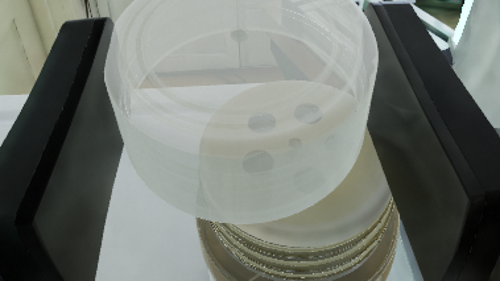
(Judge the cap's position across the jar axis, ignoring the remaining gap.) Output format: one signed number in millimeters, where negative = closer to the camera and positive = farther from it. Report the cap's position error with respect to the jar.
-2.4

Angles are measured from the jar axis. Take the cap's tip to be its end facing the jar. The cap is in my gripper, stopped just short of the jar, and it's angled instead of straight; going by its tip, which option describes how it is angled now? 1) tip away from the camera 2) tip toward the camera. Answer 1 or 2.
1

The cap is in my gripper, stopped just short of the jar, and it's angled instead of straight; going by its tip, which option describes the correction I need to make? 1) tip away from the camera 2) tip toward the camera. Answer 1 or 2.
2

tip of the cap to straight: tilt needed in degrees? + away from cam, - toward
-7°

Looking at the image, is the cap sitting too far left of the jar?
Yes
